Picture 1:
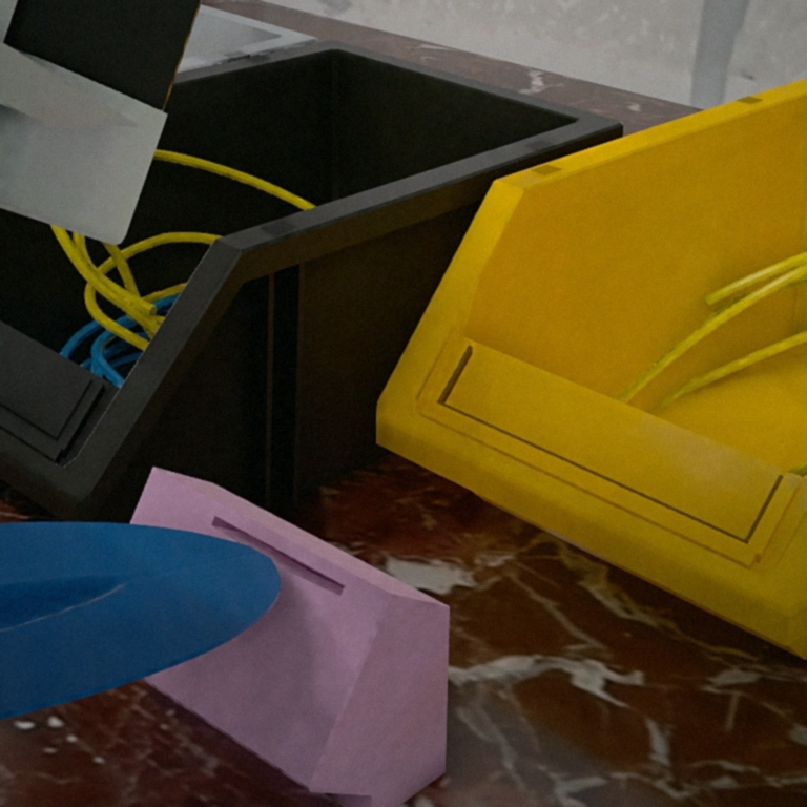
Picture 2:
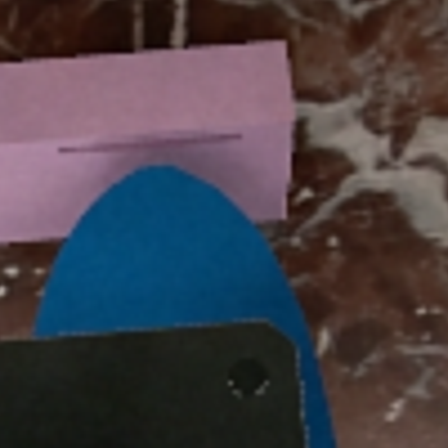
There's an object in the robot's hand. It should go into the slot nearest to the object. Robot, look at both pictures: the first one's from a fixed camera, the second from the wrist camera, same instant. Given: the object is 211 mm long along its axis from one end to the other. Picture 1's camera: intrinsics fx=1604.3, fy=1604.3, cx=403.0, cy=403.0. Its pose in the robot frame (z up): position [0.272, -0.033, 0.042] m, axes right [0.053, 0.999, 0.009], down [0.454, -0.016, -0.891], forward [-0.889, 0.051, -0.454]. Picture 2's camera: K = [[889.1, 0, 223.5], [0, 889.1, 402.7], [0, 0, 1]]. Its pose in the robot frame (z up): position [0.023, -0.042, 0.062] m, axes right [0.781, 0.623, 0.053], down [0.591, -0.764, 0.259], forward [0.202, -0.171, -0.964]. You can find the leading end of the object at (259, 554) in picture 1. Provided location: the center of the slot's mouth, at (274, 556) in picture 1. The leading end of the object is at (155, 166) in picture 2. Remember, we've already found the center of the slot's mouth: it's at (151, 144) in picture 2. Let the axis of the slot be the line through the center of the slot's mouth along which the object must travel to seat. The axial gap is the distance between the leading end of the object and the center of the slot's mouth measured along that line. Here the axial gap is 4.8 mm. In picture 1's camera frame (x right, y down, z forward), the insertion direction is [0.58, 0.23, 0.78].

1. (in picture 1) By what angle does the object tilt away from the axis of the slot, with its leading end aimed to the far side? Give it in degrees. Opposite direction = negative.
-5

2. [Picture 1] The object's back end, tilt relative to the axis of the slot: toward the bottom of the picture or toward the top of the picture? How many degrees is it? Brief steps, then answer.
Leading end at (259, 554)
50 mm back along its center line: (29, 601)
If it were straight, that would be at (56, 507)
The difference has a component of 98.6 px toward the bottom of the picture
At about 6.29 px/mm, that's 98.6 / 6.29 = 15.7 mm
Its back end leans asin(15.7 / 50) = 18° that way, so its leading end points toward the top of the picture
=> down, 18°

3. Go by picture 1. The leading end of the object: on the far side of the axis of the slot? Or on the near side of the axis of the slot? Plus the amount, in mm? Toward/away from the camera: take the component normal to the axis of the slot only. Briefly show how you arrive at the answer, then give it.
Picture 1: leading end at (259, 554), slot at (274, 556)
Picture 2: leading end at (155, 166), slot at (151, 144)
Let g be the gap along the axis, d the offset away from picture 1's camera, and s the offset downward in picture 1
s ≈ 0.3 mm
In picture 1 it looks 2.8 mm out along the axis: 0.66 g + 0.75 d = 2.8
In picture 2 it looks 0.6 mm across the axis (right is positive): -0.97 d + 0.25 s = 0.6
Solving: g = 4.9 mm, d = -0.5 mm
=> near side, 0.5 mm

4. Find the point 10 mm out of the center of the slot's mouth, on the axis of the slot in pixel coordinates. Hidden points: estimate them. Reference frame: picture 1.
(239, 548)

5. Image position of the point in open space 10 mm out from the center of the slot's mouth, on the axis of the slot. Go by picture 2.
(154, 189)

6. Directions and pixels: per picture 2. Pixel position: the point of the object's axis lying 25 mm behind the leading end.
(165, 294)

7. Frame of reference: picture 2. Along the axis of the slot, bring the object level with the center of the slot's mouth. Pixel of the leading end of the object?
(154, 145)

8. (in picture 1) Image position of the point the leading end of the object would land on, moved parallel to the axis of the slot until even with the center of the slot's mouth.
(276, 558)

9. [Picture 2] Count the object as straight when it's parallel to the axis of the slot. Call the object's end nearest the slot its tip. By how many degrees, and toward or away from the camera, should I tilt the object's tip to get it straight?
19 degrees, away from the camera.

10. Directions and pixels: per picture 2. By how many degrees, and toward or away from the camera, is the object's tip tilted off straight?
19 degrees, toward the camera.
